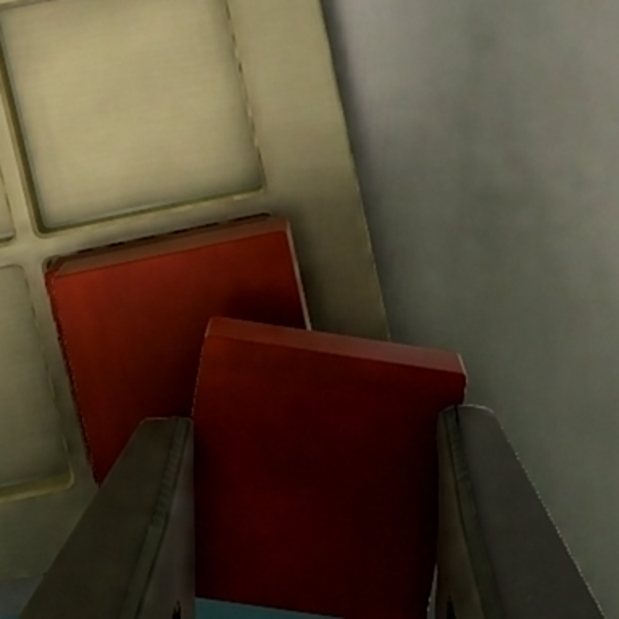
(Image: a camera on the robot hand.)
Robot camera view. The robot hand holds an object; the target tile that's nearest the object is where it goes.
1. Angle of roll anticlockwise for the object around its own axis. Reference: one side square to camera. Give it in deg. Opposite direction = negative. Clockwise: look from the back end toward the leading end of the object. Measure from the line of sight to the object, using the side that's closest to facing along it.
-8.3
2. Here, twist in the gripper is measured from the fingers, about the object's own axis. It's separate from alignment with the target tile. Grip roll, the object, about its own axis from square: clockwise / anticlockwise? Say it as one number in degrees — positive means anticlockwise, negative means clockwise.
-9.0
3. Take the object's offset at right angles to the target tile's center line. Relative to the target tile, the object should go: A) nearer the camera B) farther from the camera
A
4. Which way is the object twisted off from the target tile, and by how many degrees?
Clockwise, 20.7°
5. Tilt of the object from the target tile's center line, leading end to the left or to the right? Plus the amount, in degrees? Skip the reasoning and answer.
Right, 0.6 deg
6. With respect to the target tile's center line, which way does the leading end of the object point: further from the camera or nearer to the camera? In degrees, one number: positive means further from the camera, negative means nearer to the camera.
1.2
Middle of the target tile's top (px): (193, 368)
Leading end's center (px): (316, 456)
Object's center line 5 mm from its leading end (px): (315, 482)
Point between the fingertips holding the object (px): (316, 451)
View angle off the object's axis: 26.8 deg
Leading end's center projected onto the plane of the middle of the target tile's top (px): (316, 424)
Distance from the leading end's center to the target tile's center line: 14.3 mm
